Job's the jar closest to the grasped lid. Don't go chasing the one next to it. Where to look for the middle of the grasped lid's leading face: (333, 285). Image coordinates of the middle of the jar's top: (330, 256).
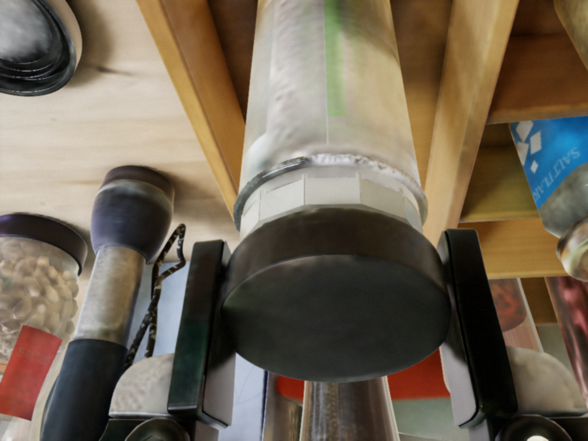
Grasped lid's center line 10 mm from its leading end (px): (334, 321)
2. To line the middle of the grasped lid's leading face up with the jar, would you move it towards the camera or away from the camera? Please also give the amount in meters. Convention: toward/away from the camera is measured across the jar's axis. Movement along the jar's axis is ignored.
Towards, 0.0007 m
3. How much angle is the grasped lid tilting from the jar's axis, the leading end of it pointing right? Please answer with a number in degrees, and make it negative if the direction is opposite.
0
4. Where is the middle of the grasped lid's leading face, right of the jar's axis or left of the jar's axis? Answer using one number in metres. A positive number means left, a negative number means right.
-0.0004
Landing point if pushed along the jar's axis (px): (332, 257)
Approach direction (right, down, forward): [0.01, -0.83, 0.56]
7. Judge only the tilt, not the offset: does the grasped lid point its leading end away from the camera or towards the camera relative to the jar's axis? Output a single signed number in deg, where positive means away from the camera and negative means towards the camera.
11
